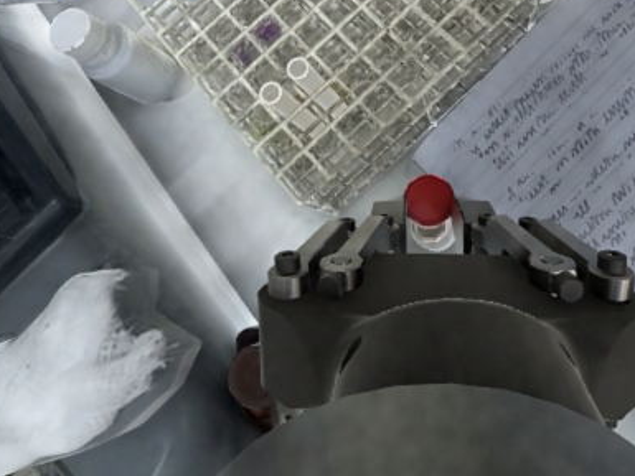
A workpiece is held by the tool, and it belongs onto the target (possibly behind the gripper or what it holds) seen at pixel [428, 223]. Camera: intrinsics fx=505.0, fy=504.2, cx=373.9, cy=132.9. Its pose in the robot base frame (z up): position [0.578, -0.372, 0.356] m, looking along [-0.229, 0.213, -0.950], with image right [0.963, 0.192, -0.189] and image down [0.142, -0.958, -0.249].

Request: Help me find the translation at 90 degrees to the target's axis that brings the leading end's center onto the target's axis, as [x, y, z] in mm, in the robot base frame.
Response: [-0.3, -7.6, 0.0]
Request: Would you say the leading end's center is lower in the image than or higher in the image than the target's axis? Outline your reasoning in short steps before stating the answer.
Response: Leading end at [428, 203], target at [428, 223]
Gap along the axis ≈ 19.9 mm
Pushed straight on, it lands at [431, 208]
Its miss has a component of 15.0 px toward the top of the picture
Scale that way ≈ 2.04 px/mm
Offset = 15.0 / 2.04 = 7.4 mm
Answer: Higher
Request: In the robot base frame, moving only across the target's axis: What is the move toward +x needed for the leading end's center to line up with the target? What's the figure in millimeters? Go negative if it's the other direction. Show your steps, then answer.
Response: Move to the right ≈ -1.8 mm, along [0.98, 0.20, 0.00]
Move toward the bottom of the picture ≈ 7.4 mm, along [0.20, -0.98, 0.00]
x: -1.8 × 0.98 + 7.4 × 0.2 = -0.3 mm
Answer: -0.3
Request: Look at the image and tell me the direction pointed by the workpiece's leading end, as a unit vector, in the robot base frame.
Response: [-0.11, -0.03, -0.99]
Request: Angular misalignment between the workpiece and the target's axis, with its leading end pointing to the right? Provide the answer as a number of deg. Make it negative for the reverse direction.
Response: -6
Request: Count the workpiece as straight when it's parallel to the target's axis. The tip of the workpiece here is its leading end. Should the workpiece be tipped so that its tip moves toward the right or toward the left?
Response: Its tip should move toward the right.
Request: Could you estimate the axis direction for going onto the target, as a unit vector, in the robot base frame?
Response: [0.00, 0.00, -1.00]
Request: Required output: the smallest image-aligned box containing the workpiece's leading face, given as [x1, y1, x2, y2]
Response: [403, 179, 453, 228]
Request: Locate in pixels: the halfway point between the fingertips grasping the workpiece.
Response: [427, 199]
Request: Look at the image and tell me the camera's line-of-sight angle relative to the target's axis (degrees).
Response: 7
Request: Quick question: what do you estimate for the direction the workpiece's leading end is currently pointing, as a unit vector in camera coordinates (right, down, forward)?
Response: [0.08, 0.26, 0.96]
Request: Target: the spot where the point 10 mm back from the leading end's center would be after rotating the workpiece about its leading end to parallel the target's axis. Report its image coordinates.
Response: [426, 200]
